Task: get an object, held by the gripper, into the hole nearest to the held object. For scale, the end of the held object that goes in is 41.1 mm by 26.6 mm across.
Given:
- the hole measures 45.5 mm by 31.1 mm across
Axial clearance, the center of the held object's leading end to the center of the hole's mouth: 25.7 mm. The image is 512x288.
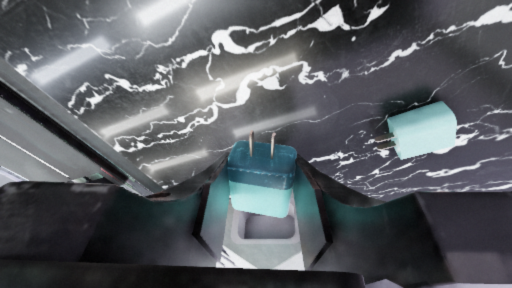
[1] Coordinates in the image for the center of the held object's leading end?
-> (261, 200)
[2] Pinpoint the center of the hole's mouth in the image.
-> (266, 219)
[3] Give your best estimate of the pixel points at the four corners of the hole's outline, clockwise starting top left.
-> (240, 203), (293, 201), (295, 238), (236, 239)
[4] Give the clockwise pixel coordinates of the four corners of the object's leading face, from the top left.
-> (240, 184), (289, 192), (286, 220), (231, 210)
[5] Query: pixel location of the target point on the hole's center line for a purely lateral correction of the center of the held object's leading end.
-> (261, 203)
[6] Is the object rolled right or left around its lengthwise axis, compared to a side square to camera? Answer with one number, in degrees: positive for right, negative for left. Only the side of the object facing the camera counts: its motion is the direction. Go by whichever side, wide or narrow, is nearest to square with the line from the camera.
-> -11
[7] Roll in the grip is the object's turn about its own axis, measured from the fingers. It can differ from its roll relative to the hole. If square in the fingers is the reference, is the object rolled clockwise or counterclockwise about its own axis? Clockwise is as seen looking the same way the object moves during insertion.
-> Clockwise
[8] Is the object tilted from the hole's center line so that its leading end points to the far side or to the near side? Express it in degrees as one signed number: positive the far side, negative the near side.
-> -5
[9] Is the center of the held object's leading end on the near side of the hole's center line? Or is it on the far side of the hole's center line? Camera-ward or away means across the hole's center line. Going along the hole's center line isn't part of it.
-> Far side
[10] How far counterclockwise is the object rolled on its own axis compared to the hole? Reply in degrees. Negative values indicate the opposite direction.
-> -9
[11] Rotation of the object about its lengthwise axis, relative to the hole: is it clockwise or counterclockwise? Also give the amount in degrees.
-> 9 degrees clockwise
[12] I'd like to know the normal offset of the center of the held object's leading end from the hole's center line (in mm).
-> 2.3
